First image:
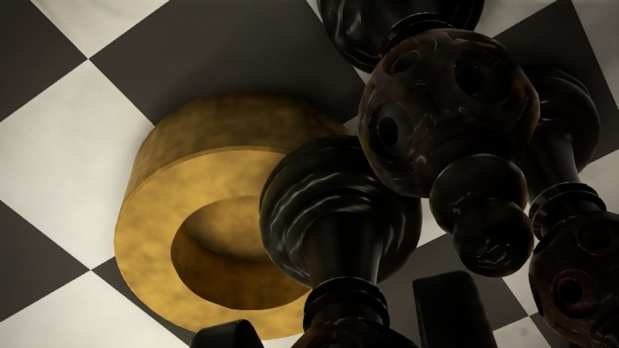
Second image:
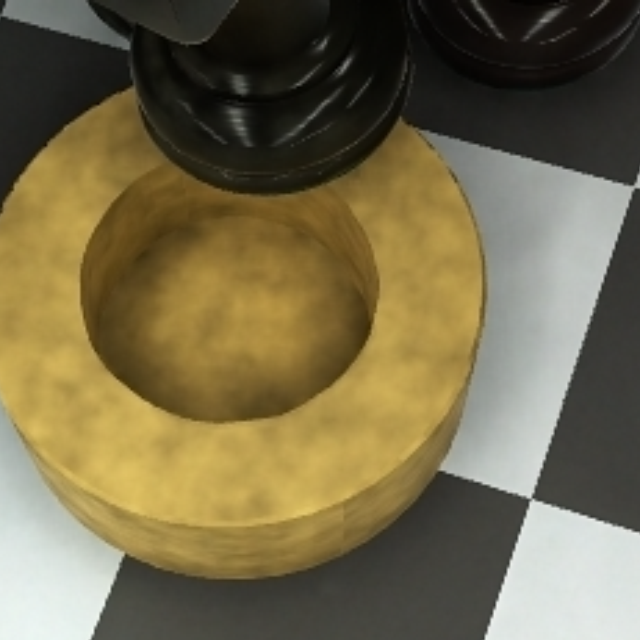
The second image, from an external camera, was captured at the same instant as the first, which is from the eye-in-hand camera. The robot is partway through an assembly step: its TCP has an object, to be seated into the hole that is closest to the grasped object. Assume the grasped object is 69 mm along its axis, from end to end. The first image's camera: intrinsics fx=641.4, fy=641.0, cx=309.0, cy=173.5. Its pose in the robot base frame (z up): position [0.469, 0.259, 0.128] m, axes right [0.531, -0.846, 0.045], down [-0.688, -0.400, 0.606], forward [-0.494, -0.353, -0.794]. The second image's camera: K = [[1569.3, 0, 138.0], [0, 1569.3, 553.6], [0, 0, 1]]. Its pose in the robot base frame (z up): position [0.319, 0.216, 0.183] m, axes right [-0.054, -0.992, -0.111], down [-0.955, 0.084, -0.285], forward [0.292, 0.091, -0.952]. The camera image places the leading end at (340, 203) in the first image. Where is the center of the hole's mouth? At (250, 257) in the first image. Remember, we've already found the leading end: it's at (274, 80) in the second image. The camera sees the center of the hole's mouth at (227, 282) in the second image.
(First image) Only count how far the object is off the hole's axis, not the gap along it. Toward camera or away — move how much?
14.4 mm away from the camera.
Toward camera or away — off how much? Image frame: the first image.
14.4 mm toward the camera.
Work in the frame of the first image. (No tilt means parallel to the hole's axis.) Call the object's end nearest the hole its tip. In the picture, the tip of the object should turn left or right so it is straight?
left
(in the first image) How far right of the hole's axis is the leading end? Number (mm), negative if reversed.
17.1
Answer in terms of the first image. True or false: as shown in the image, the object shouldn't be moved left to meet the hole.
False
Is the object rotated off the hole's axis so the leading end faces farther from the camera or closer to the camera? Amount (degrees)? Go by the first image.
farther, 5°
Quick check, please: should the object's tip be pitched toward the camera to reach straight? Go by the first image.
Yes
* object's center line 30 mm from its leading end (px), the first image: (349, 328)
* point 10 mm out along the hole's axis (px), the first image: (248, 296)
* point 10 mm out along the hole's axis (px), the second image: (221, 235)
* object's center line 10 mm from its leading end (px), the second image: (262, 18)
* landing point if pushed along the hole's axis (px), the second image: (275, 92)
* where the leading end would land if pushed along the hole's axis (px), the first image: (339, 196)
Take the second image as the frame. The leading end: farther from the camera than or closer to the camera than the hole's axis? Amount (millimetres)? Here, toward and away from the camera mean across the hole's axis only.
farther, 21.4 mm
